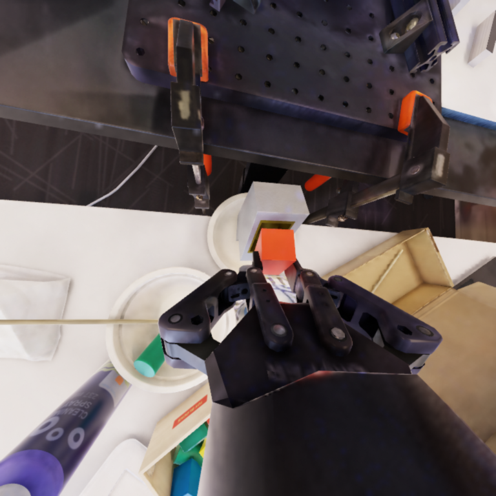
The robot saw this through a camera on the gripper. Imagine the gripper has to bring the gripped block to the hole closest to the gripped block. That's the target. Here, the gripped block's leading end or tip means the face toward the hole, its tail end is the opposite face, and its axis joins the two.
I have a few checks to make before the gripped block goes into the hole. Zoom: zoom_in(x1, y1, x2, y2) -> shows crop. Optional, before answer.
zoom_in(210, 170, 310, 270)
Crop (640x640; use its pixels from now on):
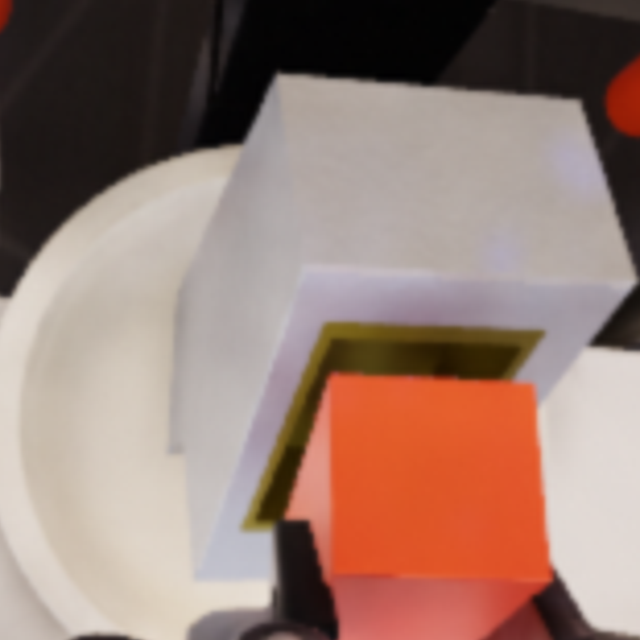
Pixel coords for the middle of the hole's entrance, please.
(371, 445)
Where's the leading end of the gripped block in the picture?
(391, 459)
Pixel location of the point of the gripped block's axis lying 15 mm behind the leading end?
(394, 545)
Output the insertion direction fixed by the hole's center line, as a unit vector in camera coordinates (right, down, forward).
[-0.09, -0.89, 0.45]
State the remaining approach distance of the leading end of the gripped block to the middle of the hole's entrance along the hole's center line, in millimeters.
7.8 mm
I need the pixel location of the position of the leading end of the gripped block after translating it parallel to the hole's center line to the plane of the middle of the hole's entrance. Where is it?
(384, 418)
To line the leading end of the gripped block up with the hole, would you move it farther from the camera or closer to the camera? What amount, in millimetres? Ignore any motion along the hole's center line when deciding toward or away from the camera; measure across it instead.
8.4 mm farther
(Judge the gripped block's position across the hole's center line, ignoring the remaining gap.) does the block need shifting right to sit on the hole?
no
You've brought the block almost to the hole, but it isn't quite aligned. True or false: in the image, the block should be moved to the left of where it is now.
True
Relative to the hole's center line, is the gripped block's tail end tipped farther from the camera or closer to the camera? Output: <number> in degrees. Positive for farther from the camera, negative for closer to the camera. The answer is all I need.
5.4
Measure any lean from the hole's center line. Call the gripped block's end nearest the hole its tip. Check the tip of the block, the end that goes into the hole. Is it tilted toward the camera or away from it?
Toward the camera
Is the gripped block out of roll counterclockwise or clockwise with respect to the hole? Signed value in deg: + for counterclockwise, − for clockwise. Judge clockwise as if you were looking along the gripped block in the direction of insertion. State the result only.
6.7
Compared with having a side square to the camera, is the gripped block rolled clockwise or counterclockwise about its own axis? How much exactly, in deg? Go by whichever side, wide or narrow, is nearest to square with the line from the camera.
12.1° clockwise
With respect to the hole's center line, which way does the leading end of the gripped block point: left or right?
Right
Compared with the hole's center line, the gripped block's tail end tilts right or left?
Left
